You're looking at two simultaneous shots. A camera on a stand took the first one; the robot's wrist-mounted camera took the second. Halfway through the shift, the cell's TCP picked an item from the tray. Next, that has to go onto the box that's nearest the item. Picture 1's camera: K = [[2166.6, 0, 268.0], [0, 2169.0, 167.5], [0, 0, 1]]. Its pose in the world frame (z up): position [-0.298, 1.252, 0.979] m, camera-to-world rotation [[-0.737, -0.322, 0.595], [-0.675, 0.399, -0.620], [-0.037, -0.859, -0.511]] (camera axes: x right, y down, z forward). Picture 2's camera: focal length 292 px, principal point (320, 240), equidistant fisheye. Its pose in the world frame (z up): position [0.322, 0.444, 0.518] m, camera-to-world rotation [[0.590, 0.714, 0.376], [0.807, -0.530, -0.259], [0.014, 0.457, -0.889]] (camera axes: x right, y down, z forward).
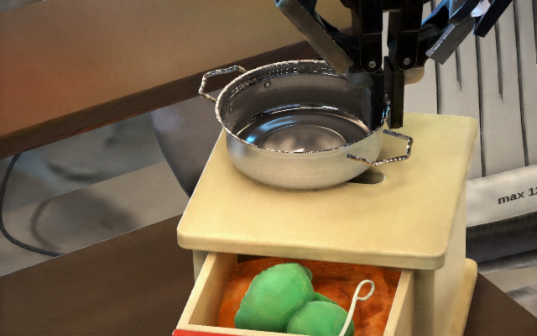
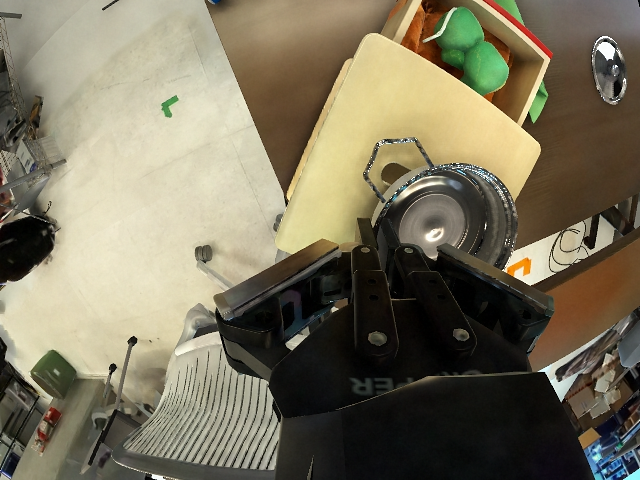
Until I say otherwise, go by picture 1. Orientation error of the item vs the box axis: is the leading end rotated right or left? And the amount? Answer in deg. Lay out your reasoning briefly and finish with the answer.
Leading end at (304, 149)
30 mm back along its center line: (303, 105)
If it were straight, that would be at (303, 103)
The difference has a component of 0.0 px right
At about 1.76 px/mm, that's 0.0 / 1.76 = 0.0 mm
Its rear end leans asin(0.0 / 30) = 0° that way
So: 0°
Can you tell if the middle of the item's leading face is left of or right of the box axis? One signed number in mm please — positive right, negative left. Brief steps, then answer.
Leading end at (304, 149), box at (332, 172)
Gap along the axis ≈ 2.7 mm
Pushed straight on, it lands at (304, 153)
Its miss has a component of 27.4 px left
Scale that way ≈ 1.75 px/mm
Offset = 27.4 / 1.75 = 15.7 mm
So: -15.7
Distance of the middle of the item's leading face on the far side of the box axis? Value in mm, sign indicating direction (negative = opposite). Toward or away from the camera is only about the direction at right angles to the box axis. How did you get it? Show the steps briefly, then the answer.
Picture 1: leading end at (304, 149), box at (332, 172)
Picture 2: leading end at (432, 228), box at (421, 191)
Let g be the gap along the axis, d the offset away from picture 1's camera, and s the offset to the right in picture 1
s ≈ -15.7 mm
In picture 1 it looks 13.6 mm out along the axis: 0.86 g + 0.51 d = 13.6
In picture 2 it looks 12.6 mm across the axis (down is positive): 0.89 d + 0.45 s = 12.6
Solving: g = 2.7 mm, d = 22.1 mm
So: 22.1
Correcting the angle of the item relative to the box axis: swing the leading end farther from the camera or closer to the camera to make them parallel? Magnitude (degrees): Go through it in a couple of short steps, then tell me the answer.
Leading end at (304, 149)
30 mm back along its center line: (303, 105)
If it were straight, that would be at (303, 103)
The difference has a component of 1.2 px closer to the camera
At about 0.86 px/mm, that's 1.2 / 0.86 = 1.4 mm
Its rear end leans asin(1.4 / 30) = 3° that way, so its leading end points farther from the camera
So: 3° closer
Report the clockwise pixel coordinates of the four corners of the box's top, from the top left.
(235, 99), (479, 116), (443, 255), (173, 232)
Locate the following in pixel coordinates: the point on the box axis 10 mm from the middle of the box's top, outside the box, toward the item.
(332, 157)
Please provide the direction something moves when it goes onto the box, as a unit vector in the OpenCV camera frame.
[0.04, 0.86, 0.51]
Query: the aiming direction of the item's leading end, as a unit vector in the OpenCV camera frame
[0.04, 0.83, 0.55]
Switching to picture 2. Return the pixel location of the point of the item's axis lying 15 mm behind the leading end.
(441, 237)
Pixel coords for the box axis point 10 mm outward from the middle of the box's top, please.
(426, 196)
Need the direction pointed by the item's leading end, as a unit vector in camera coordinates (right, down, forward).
[-0.02, -0.42, 0.91]
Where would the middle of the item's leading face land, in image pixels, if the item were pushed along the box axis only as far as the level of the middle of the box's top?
(431, 226)
